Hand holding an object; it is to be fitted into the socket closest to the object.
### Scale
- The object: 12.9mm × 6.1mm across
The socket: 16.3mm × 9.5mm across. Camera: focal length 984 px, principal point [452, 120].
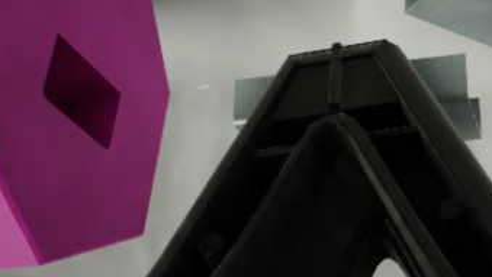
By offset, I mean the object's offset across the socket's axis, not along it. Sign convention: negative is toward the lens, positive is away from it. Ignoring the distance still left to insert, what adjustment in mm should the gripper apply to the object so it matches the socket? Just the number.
2.4

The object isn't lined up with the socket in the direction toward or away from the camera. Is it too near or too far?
Too near

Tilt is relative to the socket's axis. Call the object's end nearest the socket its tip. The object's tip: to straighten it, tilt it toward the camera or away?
Away, by 5°.

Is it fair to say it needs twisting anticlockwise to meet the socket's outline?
No

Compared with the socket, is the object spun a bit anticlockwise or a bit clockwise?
anticlockwise

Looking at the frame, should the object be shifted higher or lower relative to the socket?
Higher

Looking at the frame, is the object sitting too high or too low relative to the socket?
Too low
